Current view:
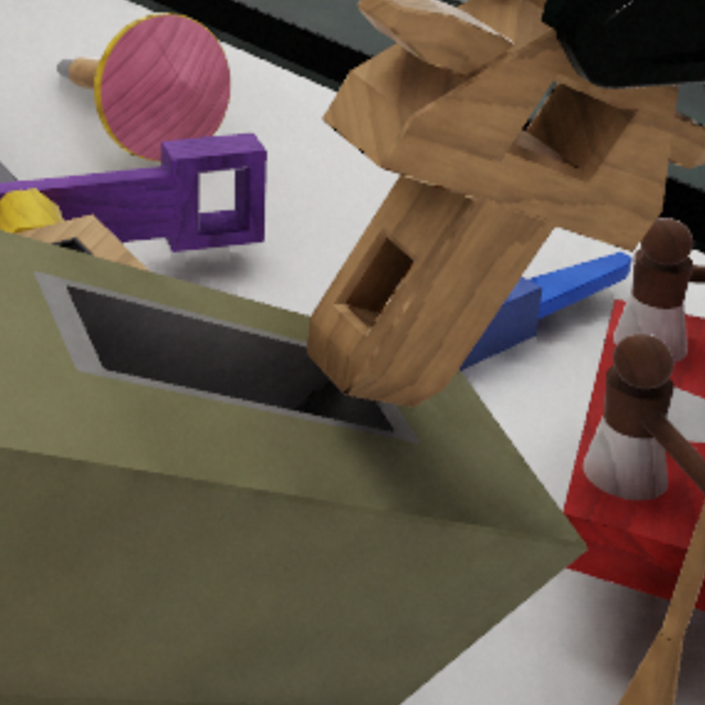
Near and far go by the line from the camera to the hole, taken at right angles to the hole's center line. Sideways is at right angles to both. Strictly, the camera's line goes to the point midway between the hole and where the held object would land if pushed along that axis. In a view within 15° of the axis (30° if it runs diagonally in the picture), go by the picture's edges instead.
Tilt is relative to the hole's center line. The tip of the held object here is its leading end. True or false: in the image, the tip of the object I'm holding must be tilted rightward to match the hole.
False
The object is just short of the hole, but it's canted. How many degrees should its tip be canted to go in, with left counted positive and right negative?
+10.3°
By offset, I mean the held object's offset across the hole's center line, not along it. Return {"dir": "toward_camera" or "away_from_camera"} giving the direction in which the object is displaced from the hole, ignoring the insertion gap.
{"dir": "away_from_camera"}
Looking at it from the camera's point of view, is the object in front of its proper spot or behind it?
behind
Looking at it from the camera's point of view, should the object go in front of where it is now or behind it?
front
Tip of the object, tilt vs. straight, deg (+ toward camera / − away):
4.4°
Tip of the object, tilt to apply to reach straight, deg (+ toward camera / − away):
-4.4°
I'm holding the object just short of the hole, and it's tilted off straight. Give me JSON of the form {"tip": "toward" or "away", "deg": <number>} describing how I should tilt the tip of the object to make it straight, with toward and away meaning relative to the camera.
{"tip": "away", "deg": 4.4}
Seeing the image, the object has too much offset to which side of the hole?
The right
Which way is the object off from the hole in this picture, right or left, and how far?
Right, 10.1 mm
